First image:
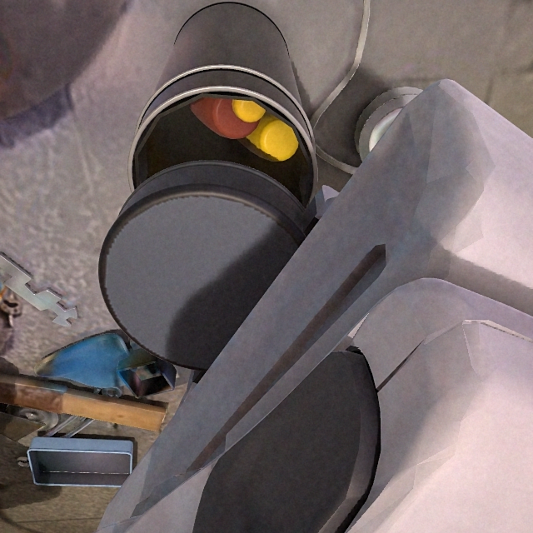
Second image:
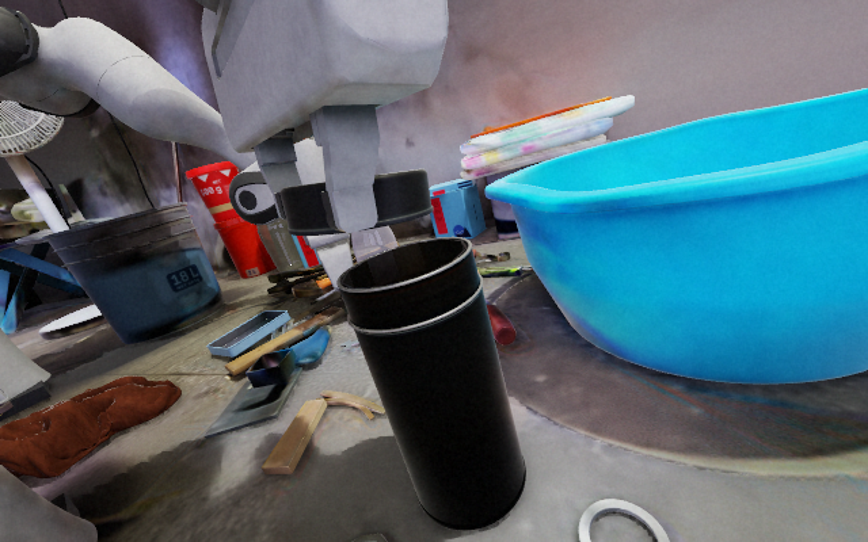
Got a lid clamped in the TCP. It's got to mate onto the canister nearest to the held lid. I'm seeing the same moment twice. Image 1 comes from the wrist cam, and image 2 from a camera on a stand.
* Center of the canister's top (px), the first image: [223, 182]
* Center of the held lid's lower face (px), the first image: [216, 258]
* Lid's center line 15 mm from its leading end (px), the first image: [211, 279]
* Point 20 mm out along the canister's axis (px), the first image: [222, 206]
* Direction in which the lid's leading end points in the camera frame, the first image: [0.04, -0.52, 0.85]
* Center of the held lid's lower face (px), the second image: [363, 219]
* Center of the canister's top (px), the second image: [403, 259]
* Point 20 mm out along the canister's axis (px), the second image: [393, 226]
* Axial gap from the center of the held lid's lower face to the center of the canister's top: 26.6 mm
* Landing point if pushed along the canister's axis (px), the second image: [377, 261]
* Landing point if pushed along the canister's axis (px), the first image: [218, 223]
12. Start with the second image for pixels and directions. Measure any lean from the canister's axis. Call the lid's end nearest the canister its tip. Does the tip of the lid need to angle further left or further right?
Further right
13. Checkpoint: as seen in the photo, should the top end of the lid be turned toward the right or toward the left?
left
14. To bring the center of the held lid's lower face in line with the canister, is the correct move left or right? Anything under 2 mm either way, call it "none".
Right
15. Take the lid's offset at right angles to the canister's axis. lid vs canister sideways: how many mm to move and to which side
15.3 mm, right
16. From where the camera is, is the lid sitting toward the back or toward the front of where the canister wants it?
back
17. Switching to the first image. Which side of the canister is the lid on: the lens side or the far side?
the far side
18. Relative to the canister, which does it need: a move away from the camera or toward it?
toward
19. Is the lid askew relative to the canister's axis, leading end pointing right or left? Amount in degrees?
5 degrees right
